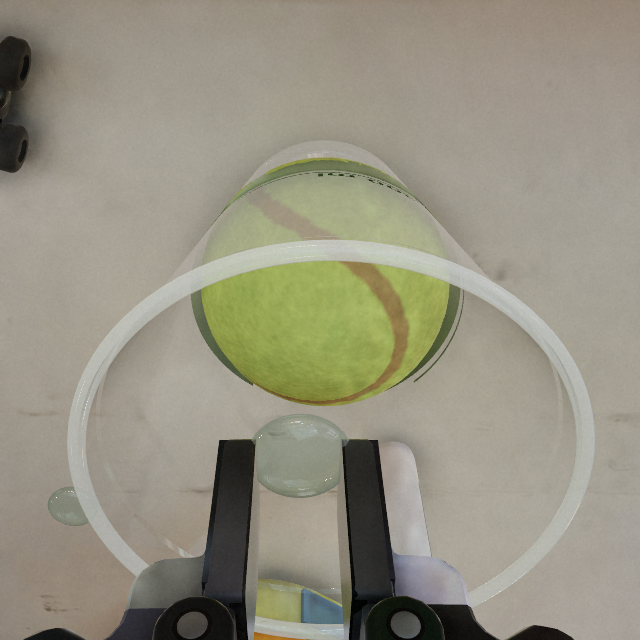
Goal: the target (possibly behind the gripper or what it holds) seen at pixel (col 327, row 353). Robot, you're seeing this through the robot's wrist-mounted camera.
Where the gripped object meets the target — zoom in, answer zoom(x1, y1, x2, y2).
zoom(200, 310, 440, 550)
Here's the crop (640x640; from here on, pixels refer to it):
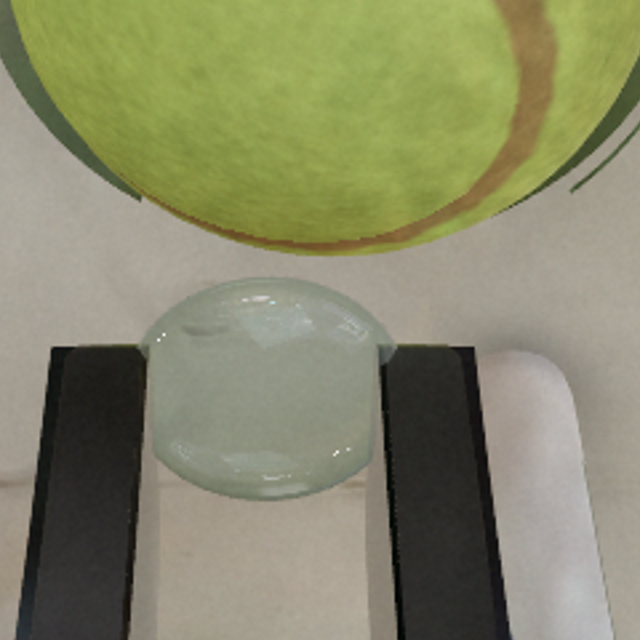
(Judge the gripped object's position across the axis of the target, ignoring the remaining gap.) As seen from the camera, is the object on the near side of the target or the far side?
far
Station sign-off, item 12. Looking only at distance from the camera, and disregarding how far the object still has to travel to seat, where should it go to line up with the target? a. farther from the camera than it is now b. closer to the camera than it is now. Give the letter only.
b
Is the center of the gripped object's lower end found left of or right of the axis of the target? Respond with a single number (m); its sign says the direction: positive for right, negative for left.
-0.0060
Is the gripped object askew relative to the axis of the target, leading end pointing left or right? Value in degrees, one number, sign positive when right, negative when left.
-1
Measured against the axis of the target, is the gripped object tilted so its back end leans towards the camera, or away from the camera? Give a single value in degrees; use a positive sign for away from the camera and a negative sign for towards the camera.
2
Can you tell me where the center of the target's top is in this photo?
(339, 114)
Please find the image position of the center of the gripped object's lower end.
(267, 363)
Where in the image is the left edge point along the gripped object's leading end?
(135, 365)
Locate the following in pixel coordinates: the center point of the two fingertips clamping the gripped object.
(266, 437)
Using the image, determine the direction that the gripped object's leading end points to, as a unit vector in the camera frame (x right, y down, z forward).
[-0.02, -0.56, 0.83]
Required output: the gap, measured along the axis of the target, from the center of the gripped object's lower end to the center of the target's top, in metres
0.0254 m
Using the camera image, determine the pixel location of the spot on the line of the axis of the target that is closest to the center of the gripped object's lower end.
(346, 309)
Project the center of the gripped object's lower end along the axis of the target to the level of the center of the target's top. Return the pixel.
(270, 164)
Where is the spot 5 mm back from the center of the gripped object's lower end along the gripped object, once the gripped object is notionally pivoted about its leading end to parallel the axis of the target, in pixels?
(266, 409)
